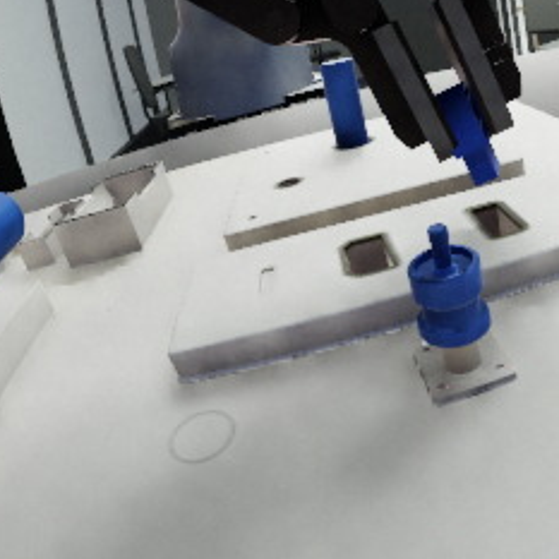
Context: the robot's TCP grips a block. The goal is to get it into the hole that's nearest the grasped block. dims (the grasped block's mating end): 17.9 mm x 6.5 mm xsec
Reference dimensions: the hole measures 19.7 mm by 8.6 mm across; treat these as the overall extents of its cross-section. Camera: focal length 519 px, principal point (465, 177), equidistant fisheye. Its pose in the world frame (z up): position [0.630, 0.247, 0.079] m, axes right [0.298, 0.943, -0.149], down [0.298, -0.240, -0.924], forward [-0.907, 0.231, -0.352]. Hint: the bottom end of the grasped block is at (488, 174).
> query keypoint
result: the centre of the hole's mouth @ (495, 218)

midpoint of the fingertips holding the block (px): (460, 114)
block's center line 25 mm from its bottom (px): (448, 91)
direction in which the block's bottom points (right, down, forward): [0.43, 0.89, 0.17]
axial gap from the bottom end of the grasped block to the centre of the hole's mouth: 13.3 mm
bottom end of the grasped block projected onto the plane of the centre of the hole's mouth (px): (495, 218)
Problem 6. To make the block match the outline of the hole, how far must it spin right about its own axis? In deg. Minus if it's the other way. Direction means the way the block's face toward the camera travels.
20
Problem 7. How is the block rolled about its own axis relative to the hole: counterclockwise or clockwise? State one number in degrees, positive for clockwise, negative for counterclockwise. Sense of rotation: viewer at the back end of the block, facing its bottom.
20
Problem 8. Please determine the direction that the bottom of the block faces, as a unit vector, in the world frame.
[0.23, 0.23, -0.94]
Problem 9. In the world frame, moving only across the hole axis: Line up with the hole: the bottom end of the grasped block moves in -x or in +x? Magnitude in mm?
+x, 0.3 mm
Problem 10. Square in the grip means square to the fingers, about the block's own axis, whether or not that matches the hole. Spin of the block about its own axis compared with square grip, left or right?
left
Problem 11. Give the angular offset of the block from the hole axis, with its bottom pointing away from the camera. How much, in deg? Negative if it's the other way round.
-9
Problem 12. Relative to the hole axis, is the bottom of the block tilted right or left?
right
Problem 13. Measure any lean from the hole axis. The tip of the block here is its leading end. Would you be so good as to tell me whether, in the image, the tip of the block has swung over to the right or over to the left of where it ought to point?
It has swung 17° over to the right.
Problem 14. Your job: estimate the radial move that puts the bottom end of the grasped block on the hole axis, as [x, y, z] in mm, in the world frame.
[0.3, -0.1, 0.0]
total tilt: 19°
